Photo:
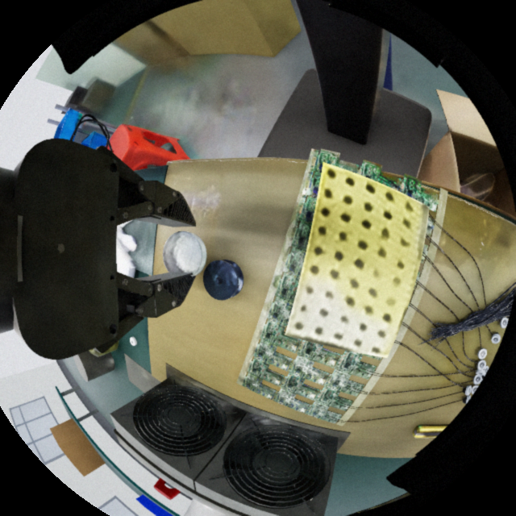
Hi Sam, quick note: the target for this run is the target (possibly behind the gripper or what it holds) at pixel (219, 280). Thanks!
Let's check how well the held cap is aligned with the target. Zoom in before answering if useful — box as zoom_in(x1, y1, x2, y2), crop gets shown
zoom_in(110, 180, 280, 350)
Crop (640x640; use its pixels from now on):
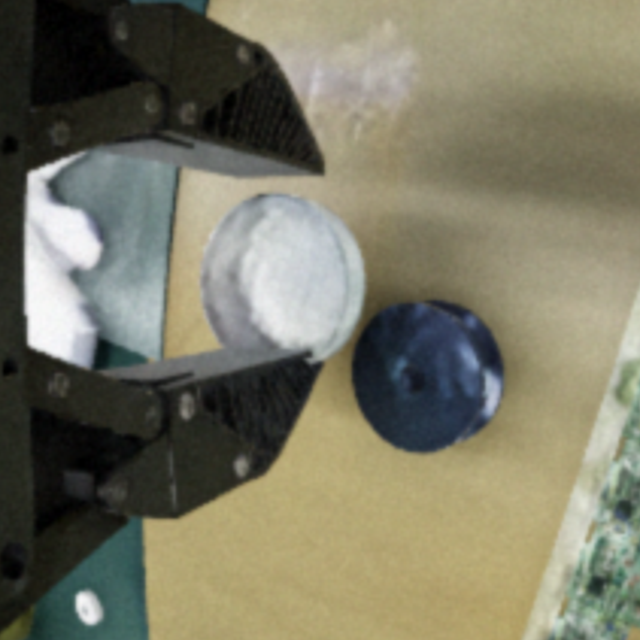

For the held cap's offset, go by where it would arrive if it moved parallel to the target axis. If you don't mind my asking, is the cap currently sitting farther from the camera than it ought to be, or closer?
farther

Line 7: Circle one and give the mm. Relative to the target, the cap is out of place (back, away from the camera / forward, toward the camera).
Back, away from the camera, 24.4 mm

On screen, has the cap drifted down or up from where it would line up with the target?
Up

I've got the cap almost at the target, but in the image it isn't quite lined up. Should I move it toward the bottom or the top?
bottom

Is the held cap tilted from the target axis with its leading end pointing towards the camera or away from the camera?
away
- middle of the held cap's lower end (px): [287, 283]
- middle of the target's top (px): [412, 379]
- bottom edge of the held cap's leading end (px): [300, 370]
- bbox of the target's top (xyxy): [351, 303, 480, 453]
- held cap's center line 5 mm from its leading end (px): [277, 283]
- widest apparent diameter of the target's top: 152 px
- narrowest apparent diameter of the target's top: 126 px
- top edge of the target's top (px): [401, 302]
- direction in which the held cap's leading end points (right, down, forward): [0.20, -0.05, 0.98]
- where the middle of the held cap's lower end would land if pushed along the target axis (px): [326, 281]
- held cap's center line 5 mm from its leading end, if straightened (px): [274, 283]
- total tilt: 10°
